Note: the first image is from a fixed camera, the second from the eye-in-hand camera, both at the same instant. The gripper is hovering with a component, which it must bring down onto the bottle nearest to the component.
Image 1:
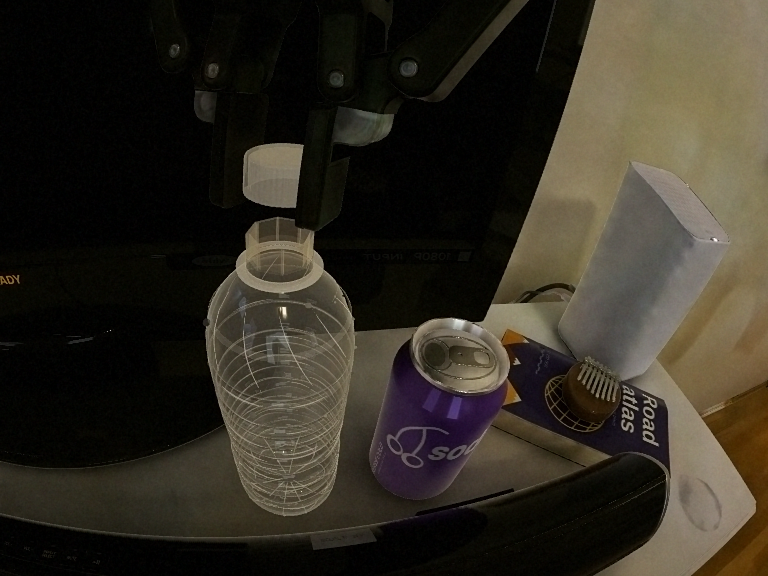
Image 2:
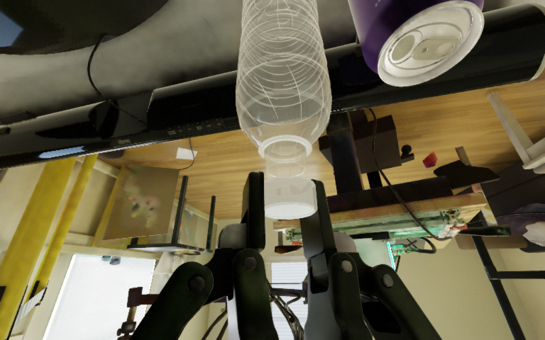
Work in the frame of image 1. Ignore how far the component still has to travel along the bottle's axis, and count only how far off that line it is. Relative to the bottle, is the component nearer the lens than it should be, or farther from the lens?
Farther
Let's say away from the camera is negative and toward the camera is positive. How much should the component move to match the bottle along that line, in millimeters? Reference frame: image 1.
+6.5 mm
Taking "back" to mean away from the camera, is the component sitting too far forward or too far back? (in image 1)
too far back
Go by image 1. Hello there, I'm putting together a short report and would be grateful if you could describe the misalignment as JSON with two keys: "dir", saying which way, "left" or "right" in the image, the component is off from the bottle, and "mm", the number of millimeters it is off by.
{"dir": "right", "mm": 1.3}
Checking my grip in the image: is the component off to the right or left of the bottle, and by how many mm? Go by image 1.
Right, 1.3 mm
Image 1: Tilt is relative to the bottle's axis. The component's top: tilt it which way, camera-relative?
Toward the camera.
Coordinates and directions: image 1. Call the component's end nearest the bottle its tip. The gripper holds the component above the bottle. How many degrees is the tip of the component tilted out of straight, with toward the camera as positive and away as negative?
+2°
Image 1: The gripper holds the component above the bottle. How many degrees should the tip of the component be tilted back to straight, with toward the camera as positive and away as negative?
-2°
